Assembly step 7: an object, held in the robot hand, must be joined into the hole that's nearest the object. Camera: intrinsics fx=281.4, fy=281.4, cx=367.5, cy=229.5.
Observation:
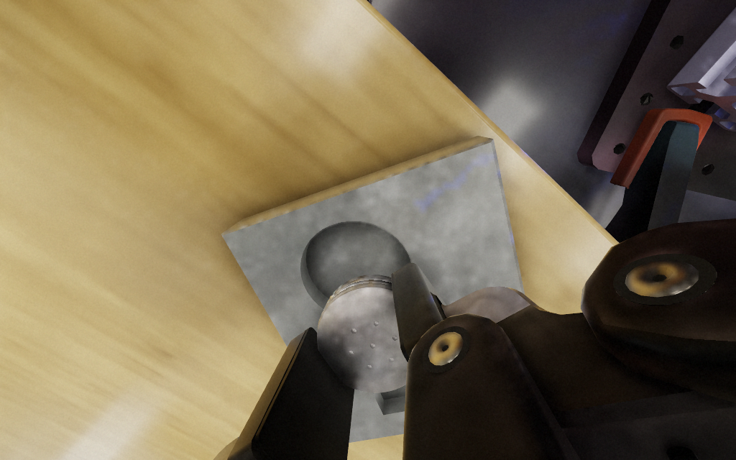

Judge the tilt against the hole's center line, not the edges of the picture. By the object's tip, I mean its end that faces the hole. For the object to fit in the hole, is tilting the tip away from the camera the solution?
No

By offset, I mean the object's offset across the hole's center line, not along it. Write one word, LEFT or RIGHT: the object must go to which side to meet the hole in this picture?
LEFT

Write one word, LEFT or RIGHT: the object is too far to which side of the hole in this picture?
RIGHT

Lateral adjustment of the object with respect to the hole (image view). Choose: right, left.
Left

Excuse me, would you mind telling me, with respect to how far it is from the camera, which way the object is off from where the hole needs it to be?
Too far from the camera

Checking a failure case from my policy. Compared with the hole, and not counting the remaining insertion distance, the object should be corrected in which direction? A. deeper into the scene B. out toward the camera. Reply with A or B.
B
